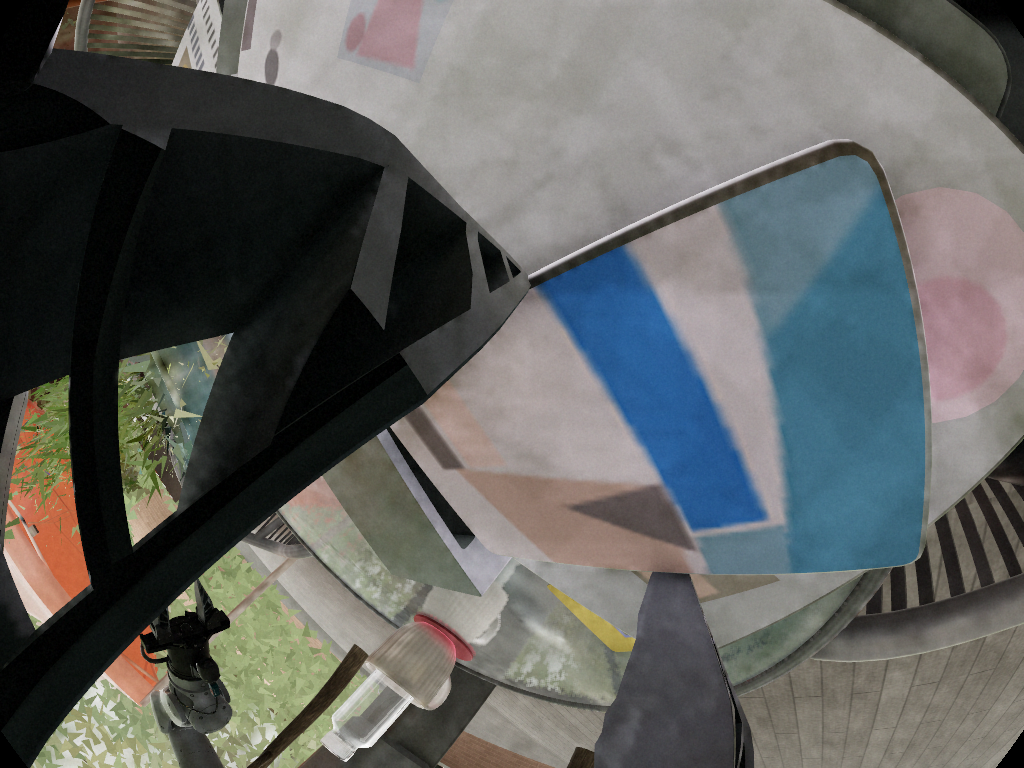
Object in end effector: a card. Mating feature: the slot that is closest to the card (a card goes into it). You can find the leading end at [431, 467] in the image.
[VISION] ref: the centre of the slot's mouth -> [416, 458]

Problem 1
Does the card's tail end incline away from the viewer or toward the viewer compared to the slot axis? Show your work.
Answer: If it were straight, the card would be seen about 37° from end-on
It's seen about 31° from end-on
Its tail end leans 37 - 31 = 6° toward the viewer, so its leading end points away from the viewer
So: Toward
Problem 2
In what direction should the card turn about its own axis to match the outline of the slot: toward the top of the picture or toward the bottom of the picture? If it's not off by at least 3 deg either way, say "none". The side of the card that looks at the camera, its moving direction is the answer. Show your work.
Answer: Across its leading end, its midline runs from [363, 373] to [493, 545]
Matched to the slot, that would run from [372, 367] to [487, 552]
So it's rolled about 6° toward the bottom of the picture
So: Up
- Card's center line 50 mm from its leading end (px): [577, 454]
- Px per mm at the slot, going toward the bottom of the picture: 3.5
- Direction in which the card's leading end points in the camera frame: [-0.67, 0.20, 0.72]
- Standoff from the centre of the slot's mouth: 6.8 mm
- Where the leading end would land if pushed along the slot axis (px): [417, 468]
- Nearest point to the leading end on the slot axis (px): [430, 456]
